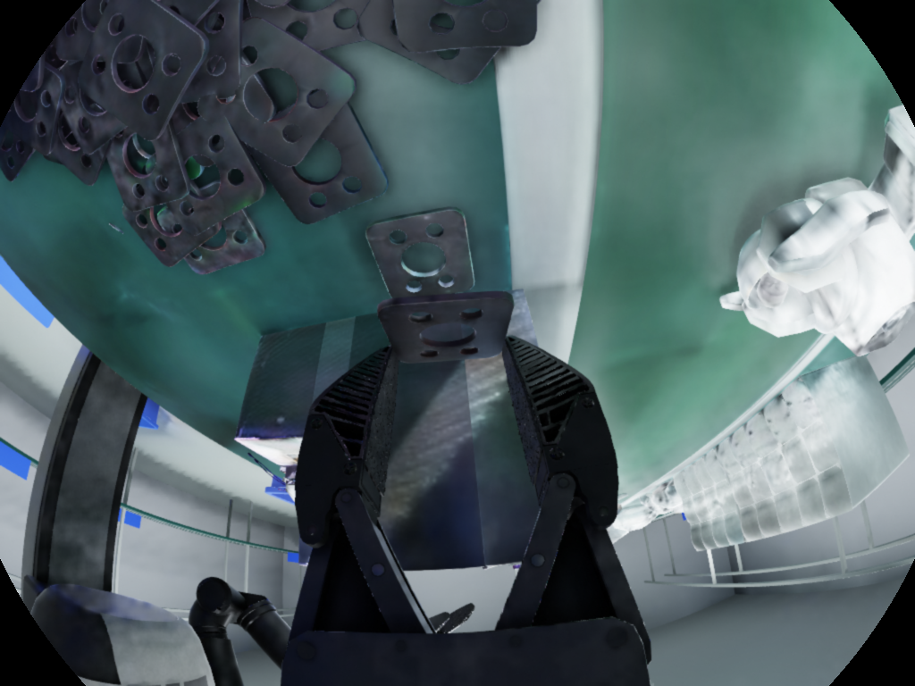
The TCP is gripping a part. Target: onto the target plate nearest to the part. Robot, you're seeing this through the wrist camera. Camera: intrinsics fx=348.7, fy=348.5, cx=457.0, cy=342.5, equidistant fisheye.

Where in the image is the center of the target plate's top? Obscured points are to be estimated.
(423, 260)
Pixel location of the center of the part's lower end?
(447, 330)
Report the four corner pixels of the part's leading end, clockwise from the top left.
(373, 299), (516, 289), (500, 351), (399, 359)
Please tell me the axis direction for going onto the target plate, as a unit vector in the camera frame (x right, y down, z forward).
[-0.07, -0.80, 0.59]
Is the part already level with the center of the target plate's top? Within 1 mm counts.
no
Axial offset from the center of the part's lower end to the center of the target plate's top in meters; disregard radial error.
0.0540 m
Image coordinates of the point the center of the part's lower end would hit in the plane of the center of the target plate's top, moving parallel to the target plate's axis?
(442, 251)
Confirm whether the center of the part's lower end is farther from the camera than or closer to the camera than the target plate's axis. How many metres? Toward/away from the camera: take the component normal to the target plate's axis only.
0.0057 m closer
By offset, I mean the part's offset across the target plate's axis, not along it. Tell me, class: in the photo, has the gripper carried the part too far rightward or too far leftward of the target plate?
It has carried it too far rightward.
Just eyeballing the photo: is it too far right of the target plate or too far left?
It's too far right.
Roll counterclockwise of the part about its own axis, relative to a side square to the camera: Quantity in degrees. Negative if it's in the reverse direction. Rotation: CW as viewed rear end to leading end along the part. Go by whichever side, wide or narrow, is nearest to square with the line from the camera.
0
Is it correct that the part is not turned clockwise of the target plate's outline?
No
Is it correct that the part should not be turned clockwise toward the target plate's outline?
Yes
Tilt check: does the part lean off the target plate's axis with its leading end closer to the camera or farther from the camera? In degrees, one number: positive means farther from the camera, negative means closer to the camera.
-13
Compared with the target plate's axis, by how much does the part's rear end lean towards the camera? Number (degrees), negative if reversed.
-13
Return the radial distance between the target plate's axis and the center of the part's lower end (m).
0.0116
